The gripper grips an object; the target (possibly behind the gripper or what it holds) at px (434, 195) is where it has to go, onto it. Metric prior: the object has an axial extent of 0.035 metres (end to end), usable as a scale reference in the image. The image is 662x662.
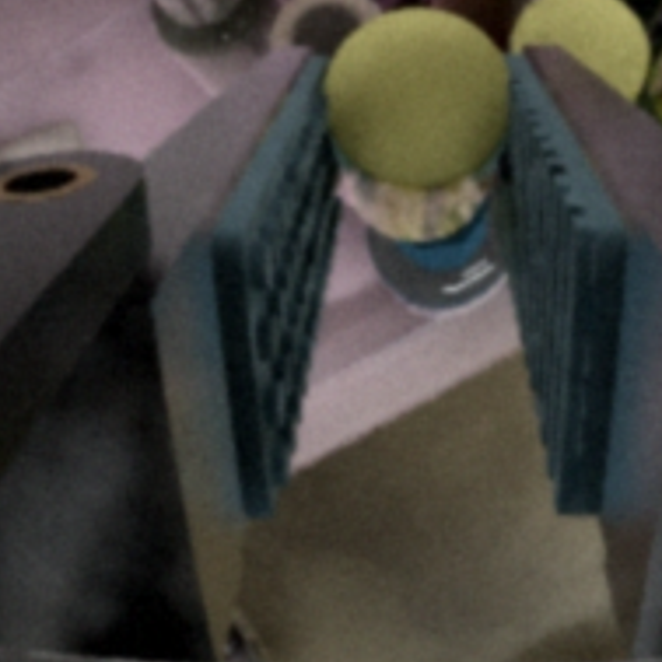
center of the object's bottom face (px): [416, 169]
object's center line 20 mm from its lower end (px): [417, 132]
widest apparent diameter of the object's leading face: 146 px
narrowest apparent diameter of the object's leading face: 141 px
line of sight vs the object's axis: 13°
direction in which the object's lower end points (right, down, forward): [-0.02, 0.14, 0.99]

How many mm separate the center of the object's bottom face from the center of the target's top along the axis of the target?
Can't tell exactly from nearly end-on: probably 0 to 12 mm. A look from the side would settle it.
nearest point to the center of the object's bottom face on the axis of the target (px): [434, 192]
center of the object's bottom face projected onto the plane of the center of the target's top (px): [417, 172]

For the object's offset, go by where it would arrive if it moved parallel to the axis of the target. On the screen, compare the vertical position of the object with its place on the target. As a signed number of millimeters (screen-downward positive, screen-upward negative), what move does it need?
+3 mm

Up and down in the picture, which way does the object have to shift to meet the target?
Down

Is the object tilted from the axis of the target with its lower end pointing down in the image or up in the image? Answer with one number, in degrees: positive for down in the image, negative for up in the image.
1

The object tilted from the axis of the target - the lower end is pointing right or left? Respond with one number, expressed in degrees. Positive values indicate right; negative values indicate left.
-3

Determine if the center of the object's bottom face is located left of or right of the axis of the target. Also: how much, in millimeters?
2 mm left

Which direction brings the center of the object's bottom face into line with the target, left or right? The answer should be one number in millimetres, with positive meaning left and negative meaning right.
-2
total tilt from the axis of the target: 3°
